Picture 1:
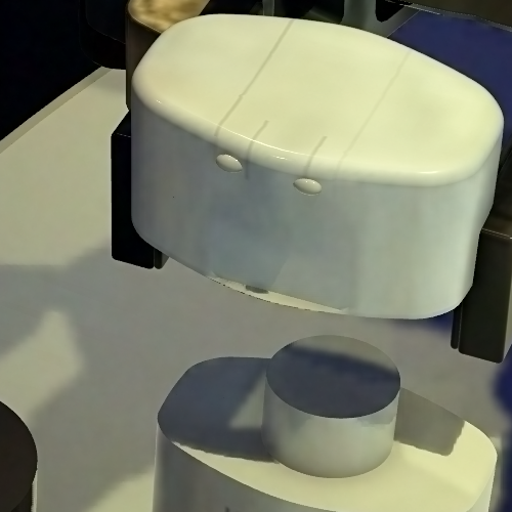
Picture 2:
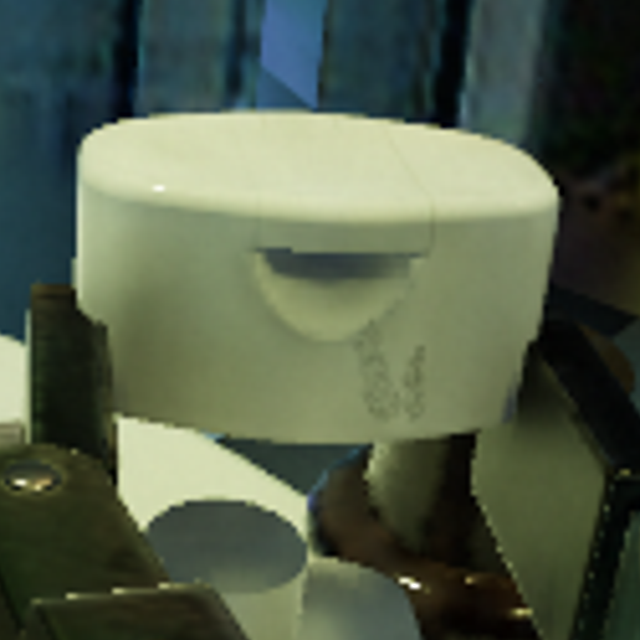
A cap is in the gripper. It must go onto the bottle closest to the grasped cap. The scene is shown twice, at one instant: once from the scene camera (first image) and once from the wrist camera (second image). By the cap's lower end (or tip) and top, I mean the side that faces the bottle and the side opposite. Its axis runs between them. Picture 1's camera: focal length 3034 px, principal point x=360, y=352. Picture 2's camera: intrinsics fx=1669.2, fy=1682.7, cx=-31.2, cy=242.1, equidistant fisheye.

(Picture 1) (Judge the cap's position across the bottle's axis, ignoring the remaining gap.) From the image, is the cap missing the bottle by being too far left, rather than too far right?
Yes
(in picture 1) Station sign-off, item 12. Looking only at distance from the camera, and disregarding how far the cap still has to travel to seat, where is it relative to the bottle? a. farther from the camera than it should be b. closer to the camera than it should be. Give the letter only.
a
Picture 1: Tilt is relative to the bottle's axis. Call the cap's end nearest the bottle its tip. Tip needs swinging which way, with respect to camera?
Toward the camera.
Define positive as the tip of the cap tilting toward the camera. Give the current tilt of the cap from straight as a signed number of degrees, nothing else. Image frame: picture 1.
-3.2
